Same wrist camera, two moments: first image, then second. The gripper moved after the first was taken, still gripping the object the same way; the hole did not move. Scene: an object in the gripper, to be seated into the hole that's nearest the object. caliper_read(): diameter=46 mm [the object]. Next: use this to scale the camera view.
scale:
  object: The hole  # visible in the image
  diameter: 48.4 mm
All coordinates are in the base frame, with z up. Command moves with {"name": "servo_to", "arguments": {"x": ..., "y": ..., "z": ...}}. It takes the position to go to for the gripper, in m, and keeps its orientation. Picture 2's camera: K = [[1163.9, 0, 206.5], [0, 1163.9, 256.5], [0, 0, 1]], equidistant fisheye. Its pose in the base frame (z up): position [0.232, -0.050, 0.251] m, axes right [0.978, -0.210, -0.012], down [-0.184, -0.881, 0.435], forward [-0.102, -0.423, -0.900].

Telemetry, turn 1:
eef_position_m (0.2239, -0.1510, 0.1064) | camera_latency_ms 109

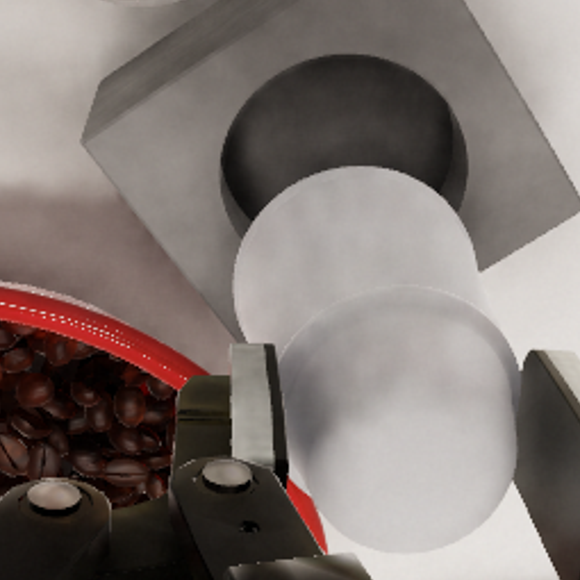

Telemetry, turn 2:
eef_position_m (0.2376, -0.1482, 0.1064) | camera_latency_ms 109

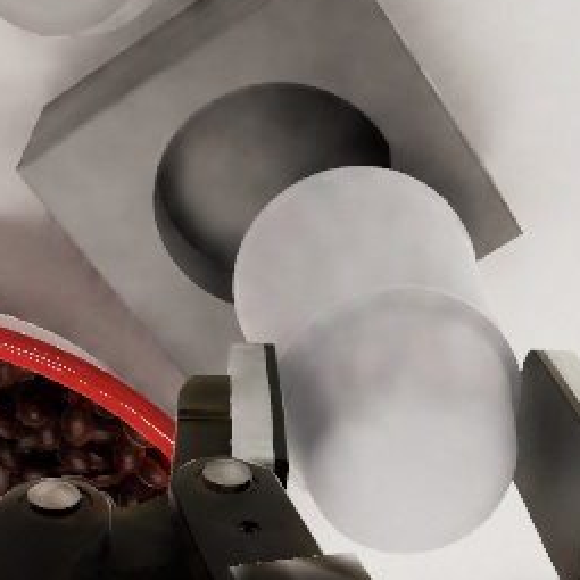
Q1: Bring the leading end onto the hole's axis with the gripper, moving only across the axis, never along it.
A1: {"name": "servo_to", "arguments": {"x": 0.2259, "y": -0.1348, "z": 0.1064}}
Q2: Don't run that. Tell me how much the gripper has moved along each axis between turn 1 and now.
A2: (0.0137, 0.0028, 0.0000)
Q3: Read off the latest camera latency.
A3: 109 ms
